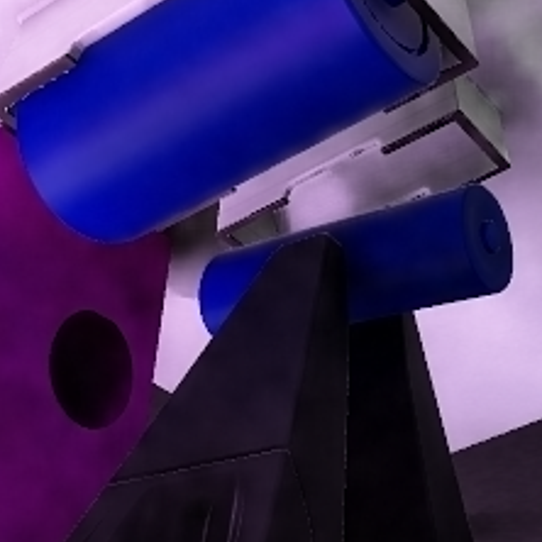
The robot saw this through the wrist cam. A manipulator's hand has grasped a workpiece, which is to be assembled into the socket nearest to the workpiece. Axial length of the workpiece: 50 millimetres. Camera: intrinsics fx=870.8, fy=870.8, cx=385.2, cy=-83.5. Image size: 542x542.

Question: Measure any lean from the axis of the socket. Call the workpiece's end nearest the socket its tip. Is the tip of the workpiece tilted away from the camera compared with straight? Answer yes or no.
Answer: yes
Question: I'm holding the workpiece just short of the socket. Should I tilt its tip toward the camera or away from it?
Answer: Toward the camera.
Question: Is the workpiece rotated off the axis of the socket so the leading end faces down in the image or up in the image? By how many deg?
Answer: 9 degrees up
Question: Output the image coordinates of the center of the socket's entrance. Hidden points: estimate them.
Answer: (93, 367)
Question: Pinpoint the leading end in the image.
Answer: (227, 298)
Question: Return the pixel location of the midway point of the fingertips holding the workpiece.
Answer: (333, 268)
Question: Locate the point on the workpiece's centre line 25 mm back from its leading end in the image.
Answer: (348, 269)
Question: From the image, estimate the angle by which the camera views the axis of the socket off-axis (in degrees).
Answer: 46
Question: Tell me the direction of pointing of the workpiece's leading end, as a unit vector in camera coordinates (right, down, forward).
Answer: [-0.81, 0.37, 0.44]
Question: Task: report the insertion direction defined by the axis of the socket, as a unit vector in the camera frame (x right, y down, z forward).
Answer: [-0.82, 0.50, 0.28]
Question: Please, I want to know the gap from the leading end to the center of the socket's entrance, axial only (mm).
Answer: 30
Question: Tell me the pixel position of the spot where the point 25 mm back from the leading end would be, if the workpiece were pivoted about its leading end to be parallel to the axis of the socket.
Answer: (350, 239)
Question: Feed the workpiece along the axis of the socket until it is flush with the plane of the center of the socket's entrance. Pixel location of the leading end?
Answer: (93, 363)
